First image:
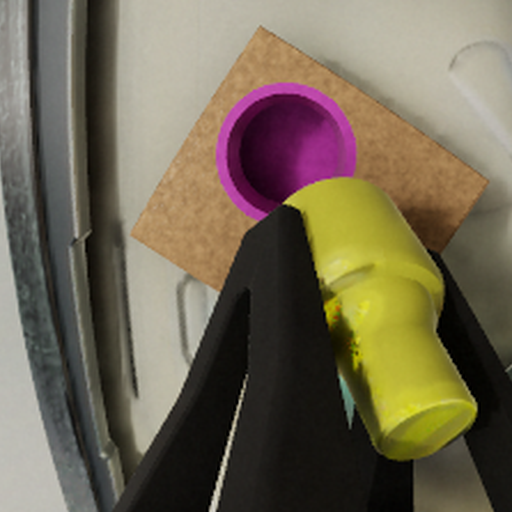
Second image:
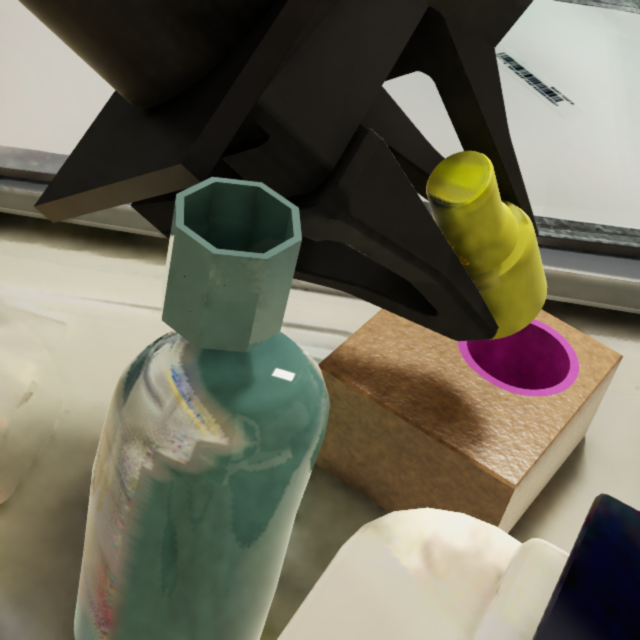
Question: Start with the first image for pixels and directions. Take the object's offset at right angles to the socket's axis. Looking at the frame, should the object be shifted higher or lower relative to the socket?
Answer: Higher
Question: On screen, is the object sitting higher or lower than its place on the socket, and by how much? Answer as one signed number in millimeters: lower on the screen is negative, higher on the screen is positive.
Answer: -16.2 mm
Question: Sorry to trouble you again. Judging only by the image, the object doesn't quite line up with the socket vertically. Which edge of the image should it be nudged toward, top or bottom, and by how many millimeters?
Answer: Top, 16.2 mm
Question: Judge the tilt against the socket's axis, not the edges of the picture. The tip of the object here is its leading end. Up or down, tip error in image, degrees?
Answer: Up 26°
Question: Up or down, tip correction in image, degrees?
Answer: Down 26°
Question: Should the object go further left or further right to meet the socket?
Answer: left
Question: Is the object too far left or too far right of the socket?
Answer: right
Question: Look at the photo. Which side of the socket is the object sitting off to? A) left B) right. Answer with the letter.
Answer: B
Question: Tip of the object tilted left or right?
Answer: Left
